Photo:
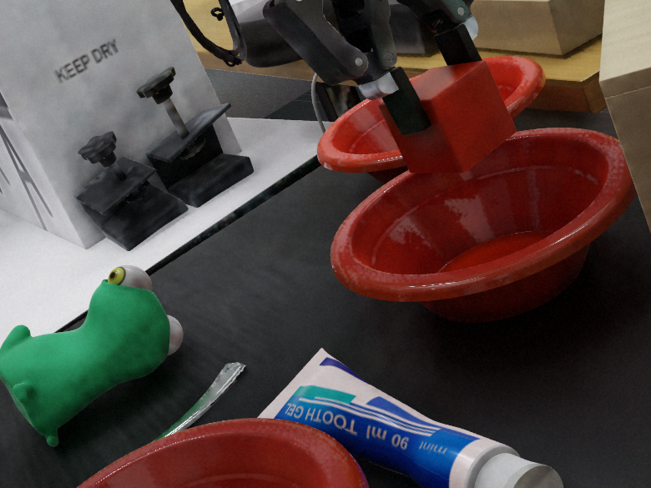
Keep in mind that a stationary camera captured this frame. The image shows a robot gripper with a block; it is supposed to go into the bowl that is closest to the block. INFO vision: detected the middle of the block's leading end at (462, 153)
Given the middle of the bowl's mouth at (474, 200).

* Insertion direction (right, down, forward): [0.41, 0.86, 0.30]
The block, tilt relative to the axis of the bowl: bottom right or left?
Right
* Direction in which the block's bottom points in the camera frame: [0.45, 0.86, 0.24]
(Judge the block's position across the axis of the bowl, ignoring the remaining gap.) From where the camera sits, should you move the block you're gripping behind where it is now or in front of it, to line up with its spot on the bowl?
In front
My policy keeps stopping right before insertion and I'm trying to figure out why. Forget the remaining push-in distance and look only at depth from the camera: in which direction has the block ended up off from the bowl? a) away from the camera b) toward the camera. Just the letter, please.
a
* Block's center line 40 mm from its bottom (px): (434, 91)
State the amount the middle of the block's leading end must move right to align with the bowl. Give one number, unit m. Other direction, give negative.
-0.004
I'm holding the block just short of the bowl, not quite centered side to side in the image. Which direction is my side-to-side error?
Rightward.
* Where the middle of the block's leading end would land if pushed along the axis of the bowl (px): (475, 185)
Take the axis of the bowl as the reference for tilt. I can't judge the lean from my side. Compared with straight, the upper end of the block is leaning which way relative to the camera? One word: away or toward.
away
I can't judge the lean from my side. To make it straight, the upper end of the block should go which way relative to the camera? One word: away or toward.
toward
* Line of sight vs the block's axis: 71°
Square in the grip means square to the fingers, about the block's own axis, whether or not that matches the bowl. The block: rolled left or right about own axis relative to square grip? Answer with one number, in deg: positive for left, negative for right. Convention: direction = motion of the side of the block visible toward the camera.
1
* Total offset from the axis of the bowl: 0.019 m
